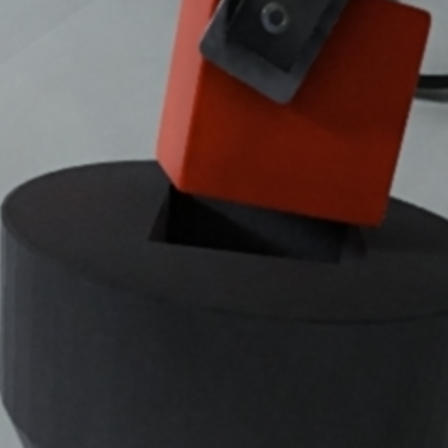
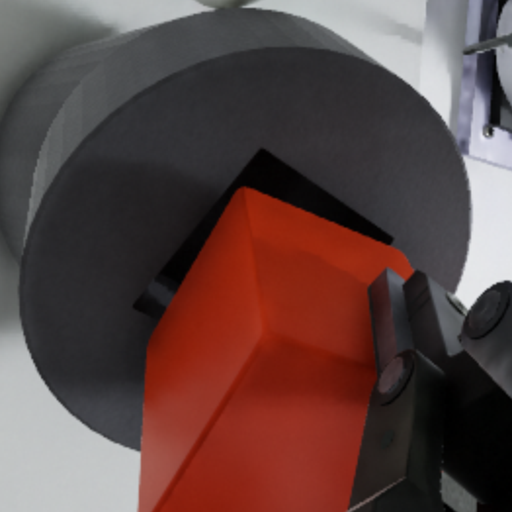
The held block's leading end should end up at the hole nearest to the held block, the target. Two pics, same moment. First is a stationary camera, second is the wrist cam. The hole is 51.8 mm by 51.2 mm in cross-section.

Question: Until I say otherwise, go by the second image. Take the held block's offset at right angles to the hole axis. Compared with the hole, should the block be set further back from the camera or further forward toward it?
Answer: Further forward
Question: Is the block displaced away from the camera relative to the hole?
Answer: Yes
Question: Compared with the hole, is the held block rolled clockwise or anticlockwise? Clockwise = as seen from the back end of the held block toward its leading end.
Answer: Anticlockwise
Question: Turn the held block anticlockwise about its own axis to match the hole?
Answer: No
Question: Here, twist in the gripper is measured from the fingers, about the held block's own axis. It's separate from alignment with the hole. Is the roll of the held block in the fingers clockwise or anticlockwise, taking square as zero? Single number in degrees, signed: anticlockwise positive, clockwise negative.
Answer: 11
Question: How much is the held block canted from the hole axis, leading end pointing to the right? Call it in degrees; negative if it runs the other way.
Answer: 8
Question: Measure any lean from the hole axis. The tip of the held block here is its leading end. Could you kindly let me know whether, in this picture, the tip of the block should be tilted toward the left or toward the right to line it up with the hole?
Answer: The tip should be tilted toward the left.
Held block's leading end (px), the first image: (260, 191)
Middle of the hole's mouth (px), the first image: (262, 222)
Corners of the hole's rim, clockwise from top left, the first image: (170, 183), (351, 207), (373, 268), (146, 241)
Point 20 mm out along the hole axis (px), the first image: (272, 144)
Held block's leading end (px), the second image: (277, 295)
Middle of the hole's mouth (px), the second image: (270, 271)
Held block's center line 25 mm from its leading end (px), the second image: (292, 370)
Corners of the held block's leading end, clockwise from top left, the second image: (239, 182), (404, 250), (310, 394), (146, 342)
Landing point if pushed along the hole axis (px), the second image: (269, 278)
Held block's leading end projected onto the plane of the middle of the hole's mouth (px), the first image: (257, 219)
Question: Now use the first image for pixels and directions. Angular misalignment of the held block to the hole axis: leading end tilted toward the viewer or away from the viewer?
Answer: Toward
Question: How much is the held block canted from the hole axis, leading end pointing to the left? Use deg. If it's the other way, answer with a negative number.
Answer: 5
